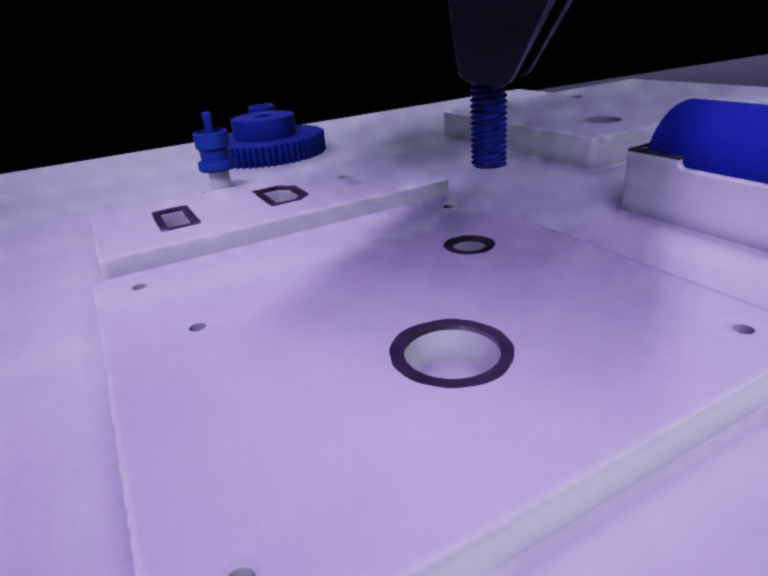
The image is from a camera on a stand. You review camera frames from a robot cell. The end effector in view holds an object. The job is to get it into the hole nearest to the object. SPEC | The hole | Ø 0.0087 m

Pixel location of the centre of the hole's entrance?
(469, 244)
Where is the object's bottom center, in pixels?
(488, 164)
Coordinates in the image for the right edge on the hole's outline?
(486, 244)
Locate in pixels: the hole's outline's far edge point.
(469, 238)
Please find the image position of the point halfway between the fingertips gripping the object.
(498, 79)
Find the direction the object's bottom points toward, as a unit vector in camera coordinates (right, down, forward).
[0.09, 0.89, 0.45]
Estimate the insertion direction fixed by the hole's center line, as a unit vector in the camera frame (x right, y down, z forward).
[0.08, 0.89, 0.44]
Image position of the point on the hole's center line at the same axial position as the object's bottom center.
(468, 165)
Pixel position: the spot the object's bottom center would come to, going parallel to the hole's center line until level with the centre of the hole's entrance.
(488, 243)
